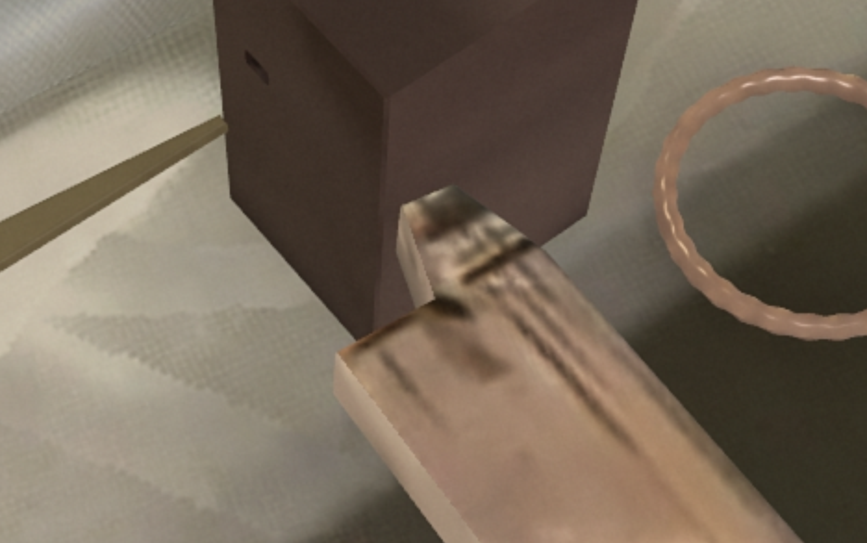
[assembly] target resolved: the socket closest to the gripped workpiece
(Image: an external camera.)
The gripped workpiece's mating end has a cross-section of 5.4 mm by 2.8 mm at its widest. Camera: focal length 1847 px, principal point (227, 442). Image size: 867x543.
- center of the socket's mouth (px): (257, 67)
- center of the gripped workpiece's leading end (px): (224, 122)
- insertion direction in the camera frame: [0.81, -0.55, 0.21]
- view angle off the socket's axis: 71°

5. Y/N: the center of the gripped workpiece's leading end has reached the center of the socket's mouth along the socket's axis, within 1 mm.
no
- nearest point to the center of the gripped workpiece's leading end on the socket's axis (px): (210, 97)
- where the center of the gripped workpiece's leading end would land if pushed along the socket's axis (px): (270, 93)

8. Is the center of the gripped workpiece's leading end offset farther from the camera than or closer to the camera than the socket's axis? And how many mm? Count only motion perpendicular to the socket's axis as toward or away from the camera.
farther, 0.9 mm

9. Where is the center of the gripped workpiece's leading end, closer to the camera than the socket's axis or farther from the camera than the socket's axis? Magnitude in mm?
farther, 0.9 mm

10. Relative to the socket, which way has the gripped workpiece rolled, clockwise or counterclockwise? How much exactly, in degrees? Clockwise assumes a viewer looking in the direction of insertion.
counterclockwise, 1°

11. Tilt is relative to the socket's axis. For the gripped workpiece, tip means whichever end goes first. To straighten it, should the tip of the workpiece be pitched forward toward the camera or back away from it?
The tip should be pitched back away from the camera.

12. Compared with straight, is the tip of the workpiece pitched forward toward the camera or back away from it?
The tip is pitched forward toward the camera.

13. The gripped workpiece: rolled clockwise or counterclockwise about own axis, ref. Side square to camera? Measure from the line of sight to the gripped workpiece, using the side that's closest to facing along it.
counterclockwise

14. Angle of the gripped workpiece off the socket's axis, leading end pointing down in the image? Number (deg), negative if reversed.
4
